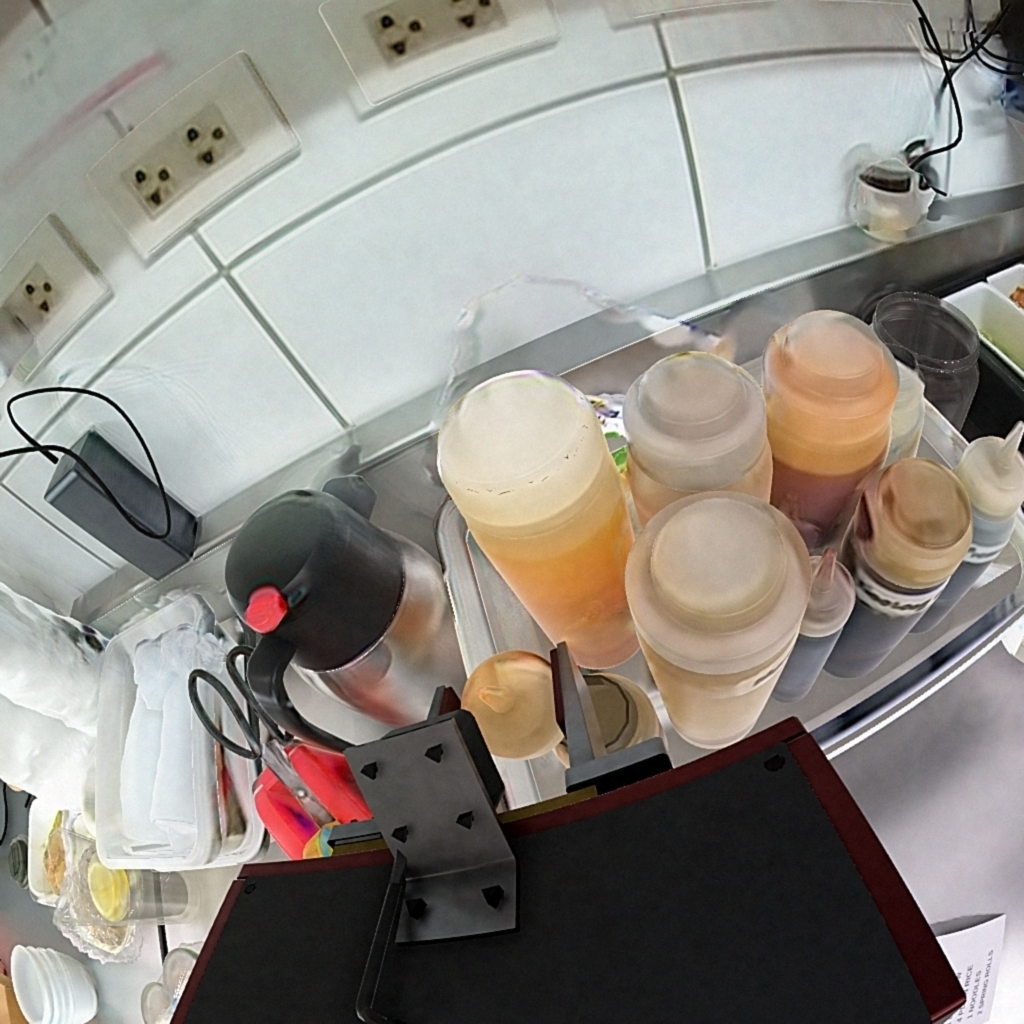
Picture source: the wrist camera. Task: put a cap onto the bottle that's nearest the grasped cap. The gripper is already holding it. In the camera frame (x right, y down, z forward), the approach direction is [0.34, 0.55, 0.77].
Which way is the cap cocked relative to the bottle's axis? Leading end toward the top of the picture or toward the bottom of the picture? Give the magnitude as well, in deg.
Up, 5.9°
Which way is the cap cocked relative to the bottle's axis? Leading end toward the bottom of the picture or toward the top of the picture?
Up
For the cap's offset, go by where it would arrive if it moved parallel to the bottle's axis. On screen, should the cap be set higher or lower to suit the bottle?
higher
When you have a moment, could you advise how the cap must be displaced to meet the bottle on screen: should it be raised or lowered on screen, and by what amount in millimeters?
Raised, 2 mm
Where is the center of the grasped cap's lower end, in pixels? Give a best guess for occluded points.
(522, 707)
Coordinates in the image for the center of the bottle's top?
(588, 713)
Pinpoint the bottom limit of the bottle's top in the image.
(590, 753)
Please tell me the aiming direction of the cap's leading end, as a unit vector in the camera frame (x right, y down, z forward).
[0.34, 0.46, 0.82]
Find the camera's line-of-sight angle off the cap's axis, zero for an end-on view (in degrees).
20.1°
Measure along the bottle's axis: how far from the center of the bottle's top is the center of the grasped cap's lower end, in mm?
28 mm
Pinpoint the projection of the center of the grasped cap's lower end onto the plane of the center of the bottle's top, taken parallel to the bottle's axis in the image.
(543, 721)
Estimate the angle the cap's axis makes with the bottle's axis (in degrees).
5.9°
